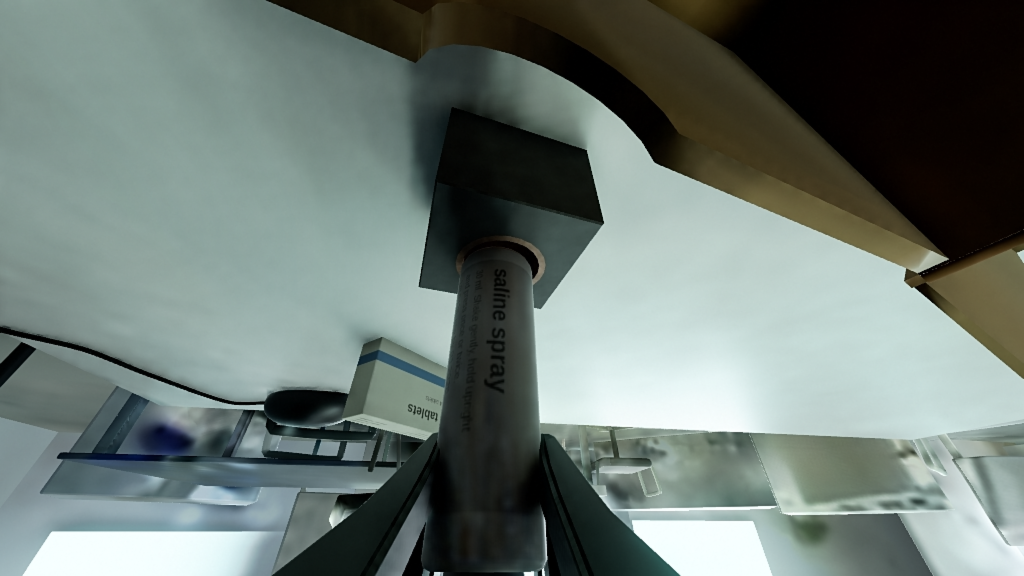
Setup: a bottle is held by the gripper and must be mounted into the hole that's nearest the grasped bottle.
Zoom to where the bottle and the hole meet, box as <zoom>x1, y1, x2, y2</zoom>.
<zoom>270, 116, 730, 576</zoom>
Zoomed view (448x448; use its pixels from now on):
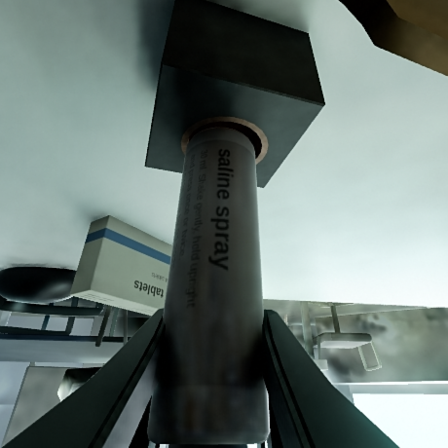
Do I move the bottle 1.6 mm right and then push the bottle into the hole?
No. Swing the bottle's back end 3.8° farther from the camera, pivoting on its leading end. Then make that move, and guide it straight in.
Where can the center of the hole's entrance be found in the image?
(224, 147)
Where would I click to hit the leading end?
(220, 149)
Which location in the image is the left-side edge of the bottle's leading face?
(187, 148)
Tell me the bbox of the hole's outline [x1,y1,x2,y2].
[187, 121, 262, 169]
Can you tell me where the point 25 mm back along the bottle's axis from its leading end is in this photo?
(218, 201)
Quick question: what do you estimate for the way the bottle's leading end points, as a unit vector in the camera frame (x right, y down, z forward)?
[0.00, -0.77, 0.64]
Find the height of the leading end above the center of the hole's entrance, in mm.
1.2
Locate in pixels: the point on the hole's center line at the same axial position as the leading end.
(224, 149)
